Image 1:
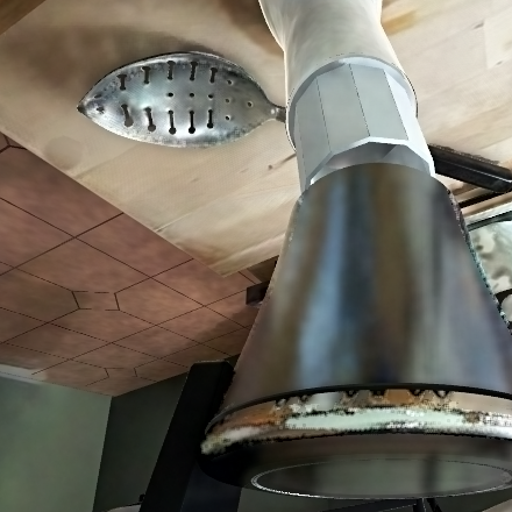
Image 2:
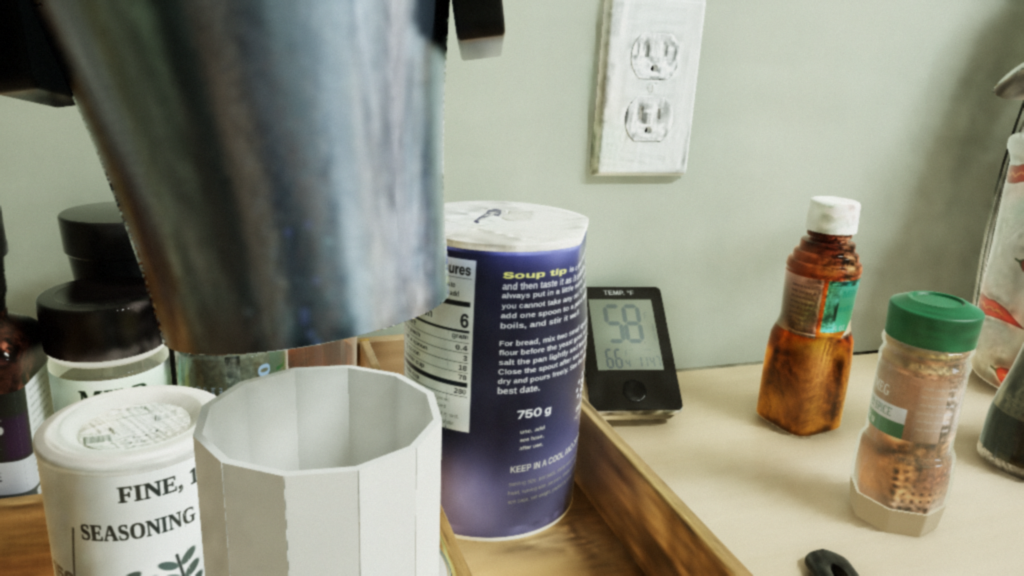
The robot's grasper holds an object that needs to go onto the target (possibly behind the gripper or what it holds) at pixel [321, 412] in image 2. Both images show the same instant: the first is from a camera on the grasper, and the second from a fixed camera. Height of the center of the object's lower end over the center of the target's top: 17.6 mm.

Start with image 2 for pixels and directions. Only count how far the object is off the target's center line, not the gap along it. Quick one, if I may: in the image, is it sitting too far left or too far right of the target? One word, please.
left

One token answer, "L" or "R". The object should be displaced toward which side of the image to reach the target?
R

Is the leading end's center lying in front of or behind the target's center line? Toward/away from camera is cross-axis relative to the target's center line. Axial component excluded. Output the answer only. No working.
behind

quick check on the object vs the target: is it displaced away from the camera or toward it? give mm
away from the camera, 3.0 mm

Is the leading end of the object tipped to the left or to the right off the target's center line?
right

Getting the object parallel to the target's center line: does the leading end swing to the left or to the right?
left

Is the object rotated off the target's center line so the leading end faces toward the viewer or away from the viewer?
toward

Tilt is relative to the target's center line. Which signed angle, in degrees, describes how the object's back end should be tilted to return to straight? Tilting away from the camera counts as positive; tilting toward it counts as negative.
-7°

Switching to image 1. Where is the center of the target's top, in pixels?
x=370, y=197

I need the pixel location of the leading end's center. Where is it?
x=375, y=236

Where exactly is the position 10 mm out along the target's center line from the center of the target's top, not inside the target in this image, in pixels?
x=377, y=221

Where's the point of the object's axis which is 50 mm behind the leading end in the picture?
x=381, y=418

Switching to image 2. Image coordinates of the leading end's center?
x=311, y=311

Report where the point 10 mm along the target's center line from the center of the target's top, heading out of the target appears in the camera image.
x=319, y=359

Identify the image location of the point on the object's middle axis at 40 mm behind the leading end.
x=268, y=70

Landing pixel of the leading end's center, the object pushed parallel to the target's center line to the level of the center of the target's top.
x=314, y=405

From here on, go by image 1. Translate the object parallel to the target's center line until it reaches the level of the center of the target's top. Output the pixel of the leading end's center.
x=364, y=191
